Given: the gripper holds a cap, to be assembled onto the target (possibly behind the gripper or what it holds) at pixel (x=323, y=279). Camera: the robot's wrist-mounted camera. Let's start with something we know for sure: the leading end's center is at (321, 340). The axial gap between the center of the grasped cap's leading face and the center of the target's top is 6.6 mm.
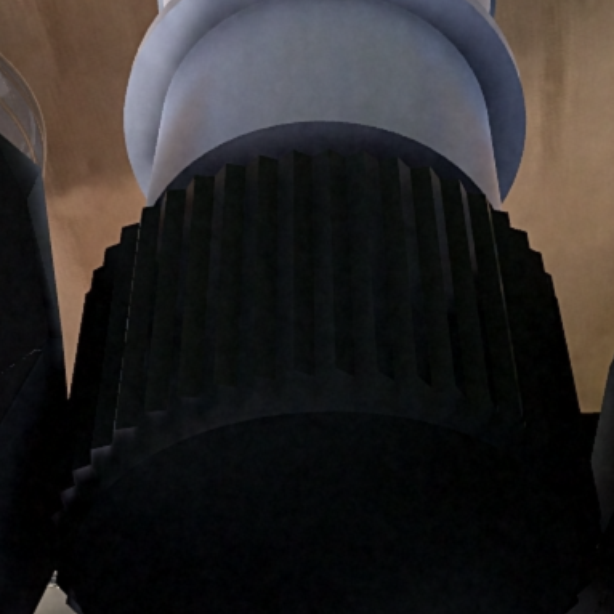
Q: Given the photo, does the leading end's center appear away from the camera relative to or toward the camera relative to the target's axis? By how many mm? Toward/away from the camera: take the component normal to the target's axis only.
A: 0.1 mm toward

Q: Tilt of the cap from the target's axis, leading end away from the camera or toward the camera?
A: toward

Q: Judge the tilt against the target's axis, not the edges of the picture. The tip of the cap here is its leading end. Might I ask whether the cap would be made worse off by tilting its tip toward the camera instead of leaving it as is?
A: Yes

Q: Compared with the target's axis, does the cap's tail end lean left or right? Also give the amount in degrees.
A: 1 deg right

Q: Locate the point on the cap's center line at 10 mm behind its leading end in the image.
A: (324, 455)

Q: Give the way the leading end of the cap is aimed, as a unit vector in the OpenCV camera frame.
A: [-0.03, -0.70, 0.71]

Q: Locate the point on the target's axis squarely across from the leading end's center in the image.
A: (322, 342)

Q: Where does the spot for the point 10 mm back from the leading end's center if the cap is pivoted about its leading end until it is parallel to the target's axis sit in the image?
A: (320, 449)

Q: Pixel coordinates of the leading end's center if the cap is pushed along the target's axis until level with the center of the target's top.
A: (322, 278)
